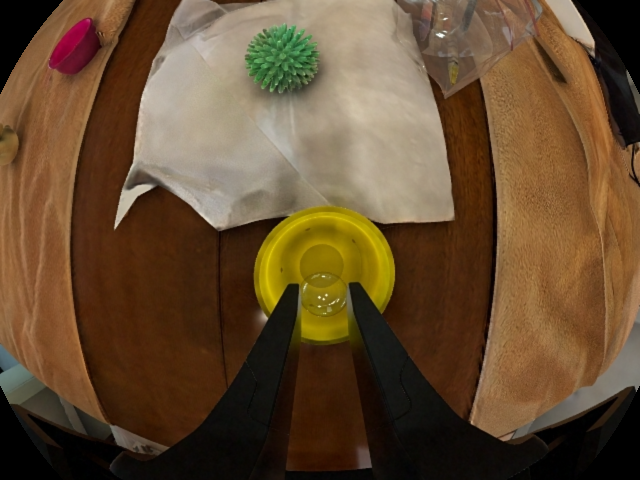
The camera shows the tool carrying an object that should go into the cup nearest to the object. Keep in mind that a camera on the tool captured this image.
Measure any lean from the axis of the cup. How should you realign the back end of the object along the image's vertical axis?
Tilt it up

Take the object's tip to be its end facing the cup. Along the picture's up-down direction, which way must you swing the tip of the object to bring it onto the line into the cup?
Downward

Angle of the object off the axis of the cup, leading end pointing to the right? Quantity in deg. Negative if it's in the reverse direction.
-1

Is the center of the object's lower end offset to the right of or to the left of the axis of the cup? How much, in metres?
0.0013 m left

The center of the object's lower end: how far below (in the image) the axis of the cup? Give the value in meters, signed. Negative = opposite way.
0.0042

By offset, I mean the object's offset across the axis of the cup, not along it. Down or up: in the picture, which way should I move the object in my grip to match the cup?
up

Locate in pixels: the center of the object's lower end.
(323, 291)

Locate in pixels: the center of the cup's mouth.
(325, 279)

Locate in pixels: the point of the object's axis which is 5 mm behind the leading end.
(324, 297)

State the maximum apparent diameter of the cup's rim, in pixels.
132

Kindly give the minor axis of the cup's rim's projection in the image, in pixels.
126

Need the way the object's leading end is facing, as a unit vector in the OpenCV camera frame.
[-0.07, -0.21, 0.98]

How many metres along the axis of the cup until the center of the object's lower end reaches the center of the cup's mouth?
Can't tell exactly when looking along the axis: probably 0.0000 to 0.0100 m. A side view would help.

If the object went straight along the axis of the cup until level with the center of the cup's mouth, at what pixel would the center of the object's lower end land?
(322, 289)

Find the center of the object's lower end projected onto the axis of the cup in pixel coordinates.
(326, 281)
